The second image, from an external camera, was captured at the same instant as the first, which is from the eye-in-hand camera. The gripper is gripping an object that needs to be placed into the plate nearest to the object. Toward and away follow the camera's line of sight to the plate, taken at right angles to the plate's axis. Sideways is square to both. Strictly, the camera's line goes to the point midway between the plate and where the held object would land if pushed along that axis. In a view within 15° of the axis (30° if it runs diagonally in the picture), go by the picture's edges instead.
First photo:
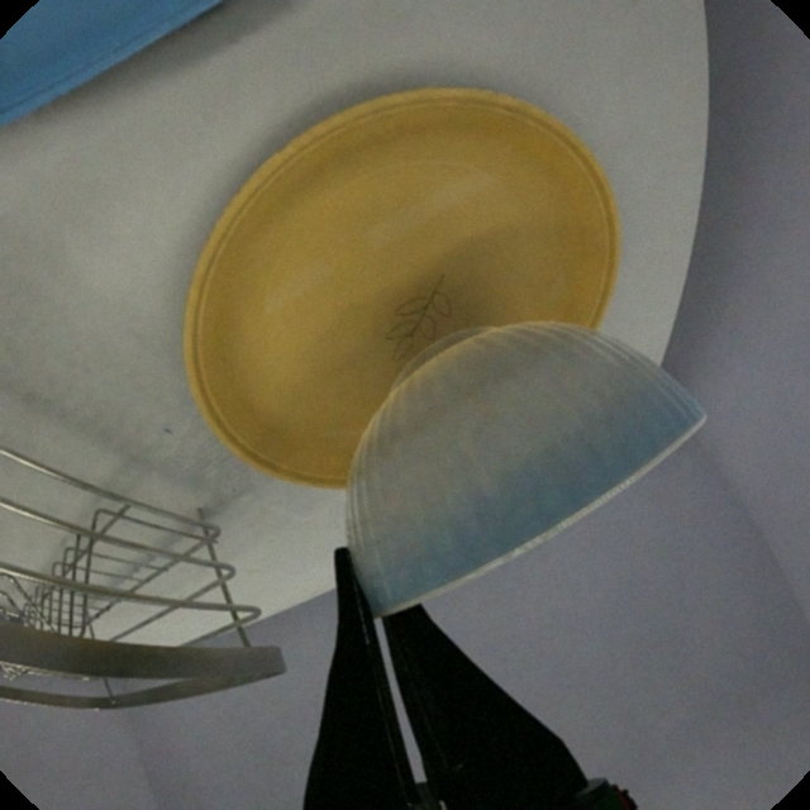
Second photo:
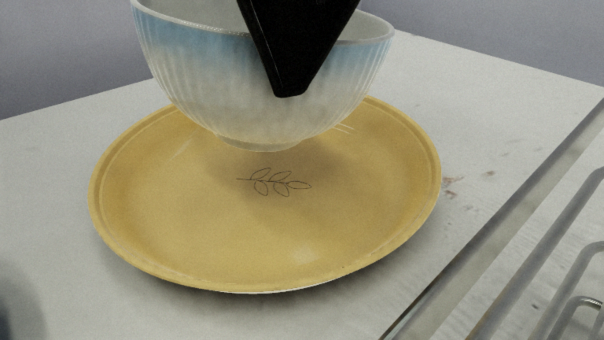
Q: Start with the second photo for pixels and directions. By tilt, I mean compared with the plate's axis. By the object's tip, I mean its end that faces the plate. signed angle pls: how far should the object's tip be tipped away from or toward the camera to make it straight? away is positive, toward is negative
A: +4.3°
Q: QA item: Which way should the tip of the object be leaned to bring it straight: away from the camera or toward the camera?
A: The tip should be leaned 4.3° away from the camera.
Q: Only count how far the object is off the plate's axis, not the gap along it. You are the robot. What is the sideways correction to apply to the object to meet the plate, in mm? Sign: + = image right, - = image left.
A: +4 mm
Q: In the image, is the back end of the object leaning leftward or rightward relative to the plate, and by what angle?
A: Rightward, 9.6°
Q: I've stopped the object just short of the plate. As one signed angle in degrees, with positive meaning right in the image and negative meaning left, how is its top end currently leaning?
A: 9.6°
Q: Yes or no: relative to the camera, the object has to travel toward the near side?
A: No
